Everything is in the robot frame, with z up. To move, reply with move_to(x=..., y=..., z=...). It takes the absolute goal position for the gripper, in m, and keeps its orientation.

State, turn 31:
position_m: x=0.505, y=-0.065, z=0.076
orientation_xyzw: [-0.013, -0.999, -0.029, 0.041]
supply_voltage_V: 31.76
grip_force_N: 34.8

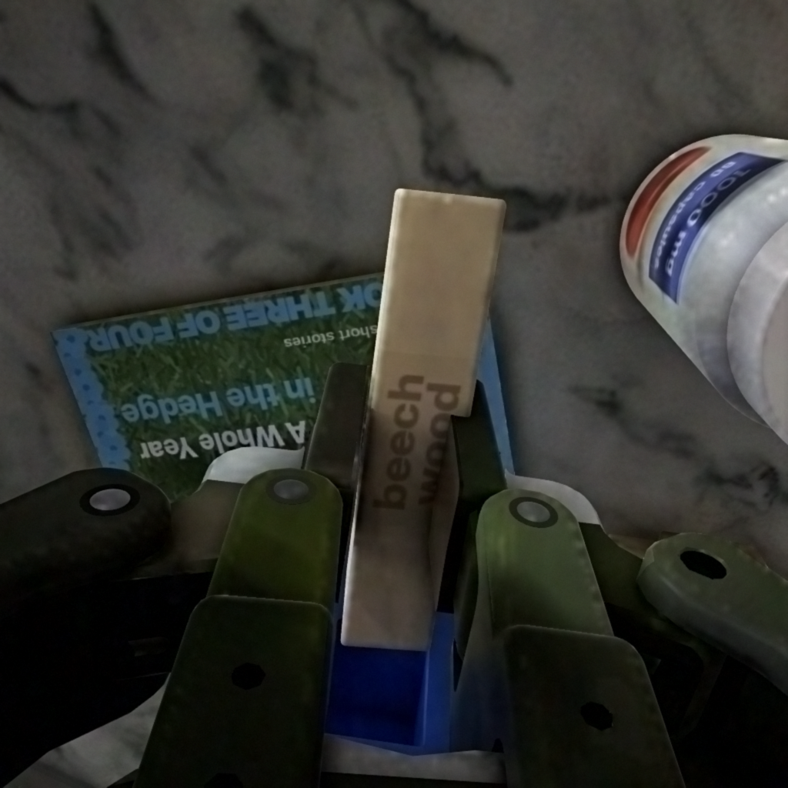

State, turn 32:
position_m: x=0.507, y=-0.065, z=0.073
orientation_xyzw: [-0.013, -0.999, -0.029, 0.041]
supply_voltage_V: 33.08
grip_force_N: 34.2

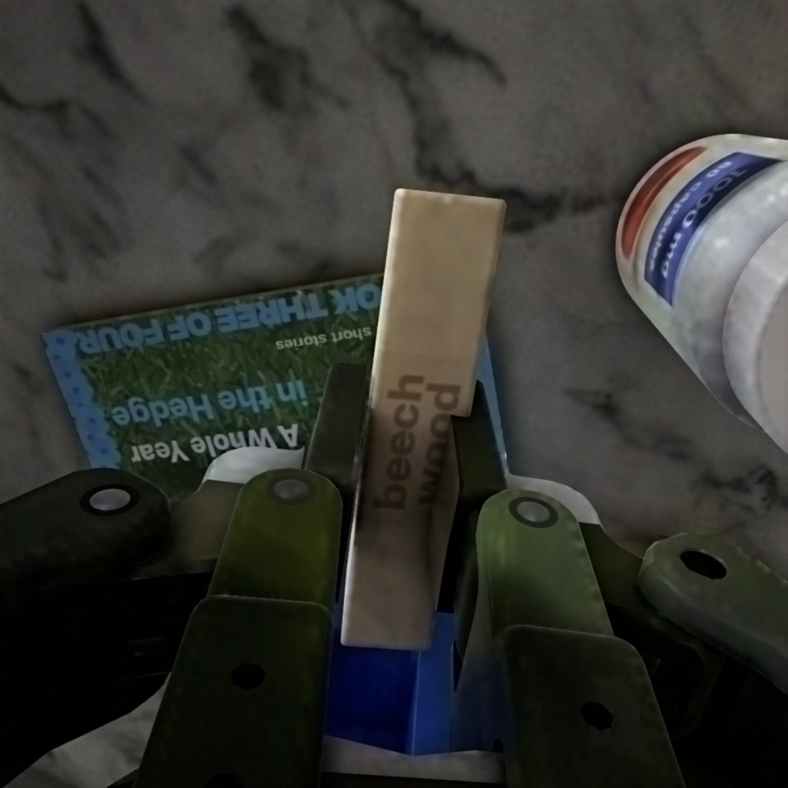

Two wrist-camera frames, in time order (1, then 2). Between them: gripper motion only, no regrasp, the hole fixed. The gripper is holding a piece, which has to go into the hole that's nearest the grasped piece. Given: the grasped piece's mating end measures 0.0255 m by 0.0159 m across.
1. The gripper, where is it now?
x=0.507, y=-0.065, z=0.073
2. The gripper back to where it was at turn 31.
move_to(x=0.505, y=-0.065, z=0.076)
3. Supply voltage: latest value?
33.08 V
